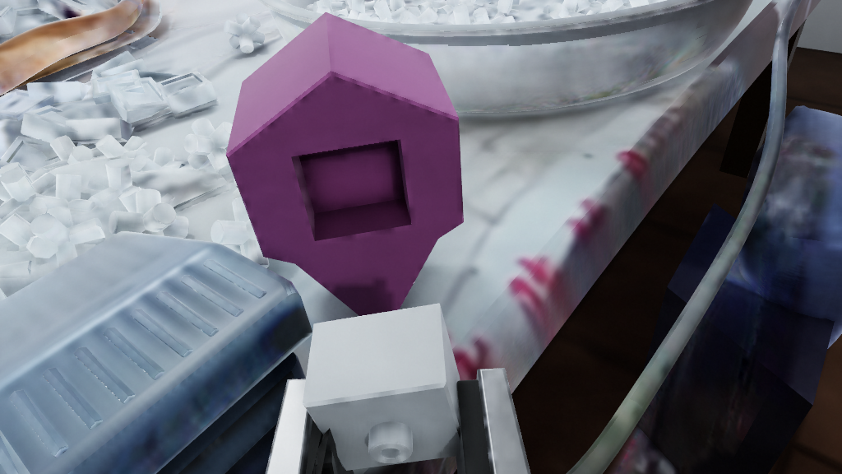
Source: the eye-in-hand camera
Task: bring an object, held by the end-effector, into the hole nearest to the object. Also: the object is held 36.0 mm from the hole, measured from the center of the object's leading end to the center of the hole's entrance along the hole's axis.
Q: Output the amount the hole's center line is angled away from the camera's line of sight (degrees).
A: 34°
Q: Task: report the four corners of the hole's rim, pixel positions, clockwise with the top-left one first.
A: (291, 156), (400, 139), (411, 224), (314, 241)
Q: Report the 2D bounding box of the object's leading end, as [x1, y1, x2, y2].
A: [314, 301, 459, 391]
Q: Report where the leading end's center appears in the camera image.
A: (391, 350)
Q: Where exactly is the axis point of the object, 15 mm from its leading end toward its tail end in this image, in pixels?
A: (390, 445)
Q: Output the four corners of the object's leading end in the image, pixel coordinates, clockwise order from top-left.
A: (314, 321), (439, 301), (459, 375), (350, 391)
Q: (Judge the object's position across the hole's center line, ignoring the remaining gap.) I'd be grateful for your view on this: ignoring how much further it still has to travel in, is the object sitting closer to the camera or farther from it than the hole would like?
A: farther
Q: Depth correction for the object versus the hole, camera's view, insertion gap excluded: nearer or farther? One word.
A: nearer
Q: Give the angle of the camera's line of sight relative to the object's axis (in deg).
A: 53°
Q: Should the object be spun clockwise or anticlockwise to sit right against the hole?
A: clockwise
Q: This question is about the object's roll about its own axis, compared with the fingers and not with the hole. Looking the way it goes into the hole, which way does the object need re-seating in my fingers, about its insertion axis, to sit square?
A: Clockwise
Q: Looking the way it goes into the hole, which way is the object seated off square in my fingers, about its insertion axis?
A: Counterclockwise
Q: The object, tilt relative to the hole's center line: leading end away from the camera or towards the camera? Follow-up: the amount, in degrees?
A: towards, 2°
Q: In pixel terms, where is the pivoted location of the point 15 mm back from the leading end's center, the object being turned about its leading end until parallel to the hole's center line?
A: (405, 442)
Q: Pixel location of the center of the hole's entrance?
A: (355, 193)
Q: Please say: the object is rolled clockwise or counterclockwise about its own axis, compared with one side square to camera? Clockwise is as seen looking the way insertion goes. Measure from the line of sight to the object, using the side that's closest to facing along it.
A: counterclockwise
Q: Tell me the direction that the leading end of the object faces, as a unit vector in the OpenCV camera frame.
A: [-0.04, -0.66, 0.75]
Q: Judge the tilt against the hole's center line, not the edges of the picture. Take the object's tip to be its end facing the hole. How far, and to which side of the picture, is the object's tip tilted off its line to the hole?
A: 7° to the right
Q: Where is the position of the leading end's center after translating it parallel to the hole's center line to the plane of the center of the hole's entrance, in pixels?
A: (369, 208)
